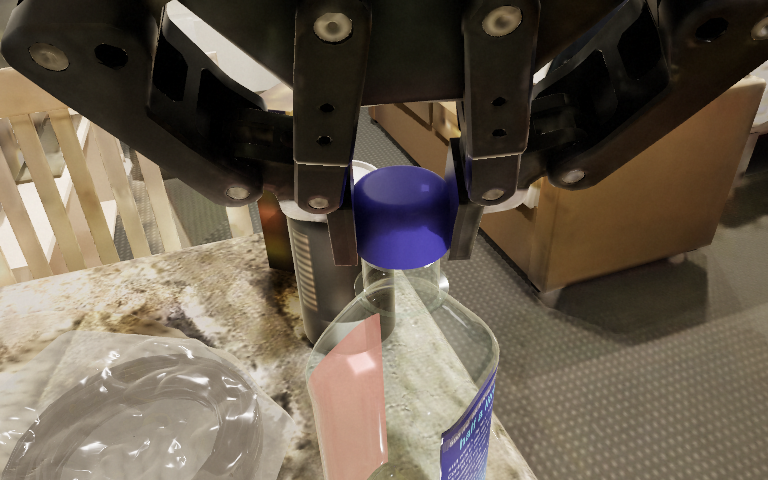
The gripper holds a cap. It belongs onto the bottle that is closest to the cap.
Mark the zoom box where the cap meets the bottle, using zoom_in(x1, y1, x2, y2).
zoom_in(340, 130, 510, 300)
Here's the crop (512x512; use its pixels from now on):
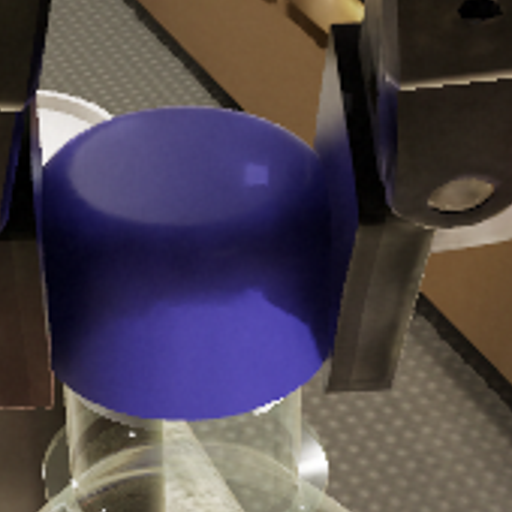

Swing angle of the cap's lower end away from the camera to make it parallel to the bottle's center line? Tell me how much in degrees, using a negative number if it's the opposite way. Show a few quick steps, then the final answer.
If it were straight, the cap would be seen about 57° from end-on
It's seen about 53° from end-on
Its rear end leans 57 - 53 = 4° toward the camera, so its lower end points away from the camera
=> -4
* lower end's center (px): (185,328)
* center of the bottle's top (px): (181,360)
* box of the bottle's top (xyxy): [64, 297, 302, 432]
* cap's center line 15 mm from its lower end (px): (182,208)
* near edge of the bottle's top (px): (183,432)
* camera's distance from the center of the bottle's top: 17.6 cm
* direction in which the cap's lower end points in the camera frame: [0.04, 0.80, 0.60]
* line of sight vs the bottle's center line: 56°
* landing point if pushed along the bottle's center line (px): (186,357)
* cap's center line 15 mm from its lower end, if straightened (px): (181,203)
